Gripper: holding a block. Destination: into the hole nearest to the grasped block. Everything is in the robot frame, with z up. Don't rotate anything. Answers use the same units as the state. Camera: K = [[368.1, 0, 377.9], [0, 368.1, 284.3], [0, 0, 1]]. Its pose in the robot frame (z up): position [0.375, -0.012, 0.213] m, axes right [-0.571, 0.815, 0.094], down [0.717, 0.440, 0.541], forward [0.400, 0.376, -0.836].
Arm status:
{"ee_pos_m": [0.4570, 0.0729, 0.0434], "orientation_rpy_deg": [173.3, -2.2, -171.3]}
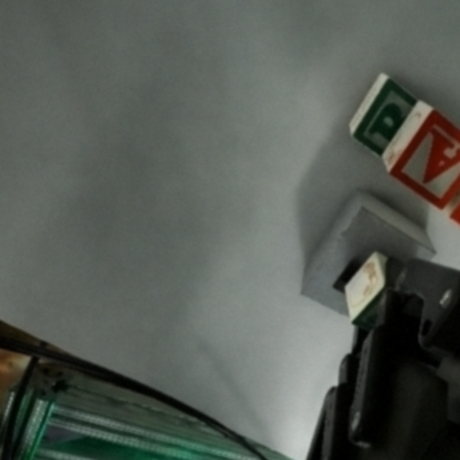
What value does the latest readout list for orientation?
[173.3, -2.2, -171.3]

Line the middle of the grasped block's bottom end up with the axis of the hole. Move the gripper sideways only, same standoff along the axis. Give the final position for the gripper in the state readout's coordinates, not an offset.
[0.4617, 0.0689, 0.0434]
